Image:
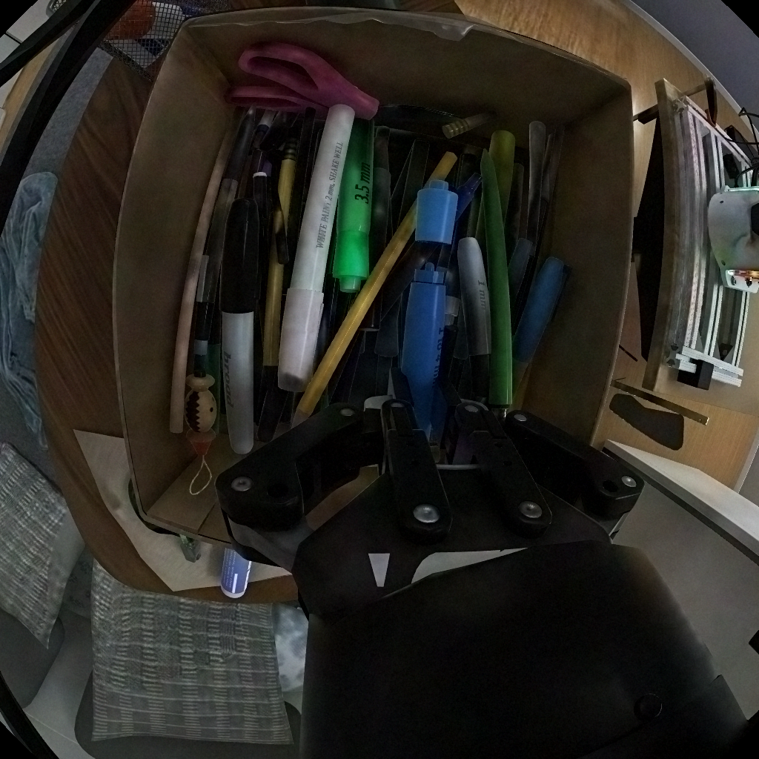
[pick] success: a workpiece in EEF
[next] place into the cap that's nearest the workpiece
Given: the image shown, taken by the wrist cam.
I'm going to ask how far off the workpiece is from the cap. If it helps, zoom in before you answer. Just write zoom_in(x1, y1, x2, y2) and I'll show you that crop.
zoom_in(350, 190, 540, 380)
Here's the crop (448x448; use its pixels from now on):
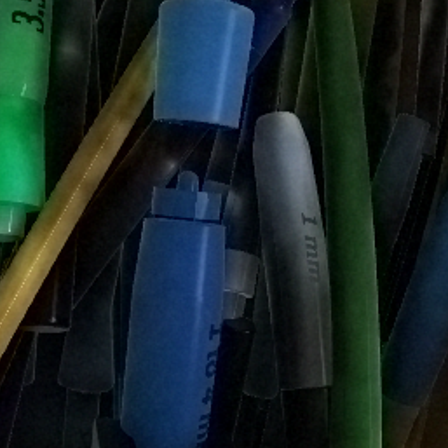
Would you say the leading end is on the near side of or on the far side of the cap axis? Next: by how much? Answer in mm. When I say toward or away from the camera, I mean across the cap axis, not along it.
Unclear from this view: probably between 2.0 mm to the near side and 19.0 mm to the far side. A closer look or another angle would help.
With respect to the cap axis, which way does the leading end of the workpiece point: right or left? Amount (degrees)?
Left, 1°
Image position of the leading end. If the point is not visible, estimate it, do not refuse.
(189, 170)
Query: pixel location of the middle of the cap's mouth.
(195, 123)
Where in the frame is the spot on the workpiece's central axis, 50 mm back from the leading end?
(165, 424)
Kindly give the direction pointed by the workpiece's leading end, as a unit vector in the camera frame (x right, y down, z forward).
[0.07, -0.95, -0.32]
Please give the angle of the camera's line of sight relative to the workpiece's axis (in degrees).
89°
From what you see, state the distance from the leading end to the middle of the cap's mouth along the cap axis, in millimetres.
9.0 mm
